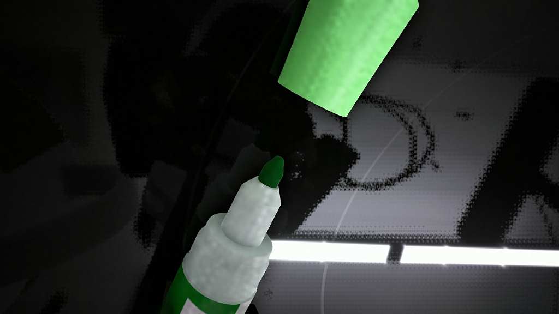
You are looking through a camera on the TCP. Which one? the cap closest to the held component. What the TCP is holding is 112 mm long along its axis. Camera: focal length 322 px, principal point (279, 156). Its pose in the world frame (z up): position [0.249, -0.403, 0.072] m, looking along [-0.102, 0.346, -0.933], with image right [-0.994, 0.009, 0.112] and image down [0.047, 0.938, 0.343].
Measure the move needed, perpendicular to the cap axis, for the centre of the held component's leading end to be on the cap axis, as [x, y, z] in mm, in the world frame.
[-0.6, 0.3, -1.7]
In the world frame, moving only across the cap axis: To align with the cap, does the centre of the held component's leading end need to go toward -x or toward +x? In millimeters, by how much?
-x, 1 mm
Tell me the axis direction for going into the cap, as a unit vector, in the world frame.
[-0.46, -0.89, 0.00]
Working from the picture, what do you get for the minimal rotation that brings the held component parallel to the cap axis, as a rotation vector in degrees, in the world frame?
[-1, 1, 0]
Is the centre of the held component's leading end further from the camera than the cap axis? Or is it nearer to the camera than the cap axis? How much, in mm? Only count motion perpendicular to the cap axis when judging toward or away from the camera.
Unclear from this view: probably between 6 mm nearer and 8 mm further. I'd look again from closer, or from another side.
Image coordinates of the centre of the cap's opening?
(311, 99)
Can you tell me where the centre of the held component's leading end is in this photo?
(280, 157)
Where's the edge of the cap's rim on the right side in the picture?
(342, 115)
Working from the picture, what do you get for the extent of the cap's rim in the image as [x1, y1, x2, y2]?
[280, 83, 342, 115]
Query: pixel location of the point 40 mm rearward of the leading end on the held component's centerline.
(204, 305)
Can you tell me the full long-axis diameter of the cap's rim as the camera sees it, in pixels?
70 px
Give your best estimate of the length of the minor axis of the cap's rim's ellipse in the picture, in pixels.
4 px
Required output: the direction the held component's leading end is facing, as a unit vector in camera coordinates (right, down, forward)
[0.44, -0.87, -0.24]
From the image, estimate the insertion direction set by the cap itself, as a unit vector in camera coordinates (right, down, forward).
[0.44, -0.86, -0.26]
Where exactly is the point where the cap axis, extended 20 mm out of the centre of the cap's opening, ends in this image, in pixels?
(267, 183)
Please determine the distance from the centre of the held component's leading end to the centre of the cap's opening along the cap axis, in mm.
13 mm
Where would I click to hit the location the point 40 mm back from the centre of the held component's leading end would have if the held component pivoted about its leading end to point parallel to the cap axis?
(204, 302)
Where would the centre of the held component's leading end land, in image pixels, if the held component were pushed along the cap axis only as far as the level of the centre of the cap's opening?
(310, 99)
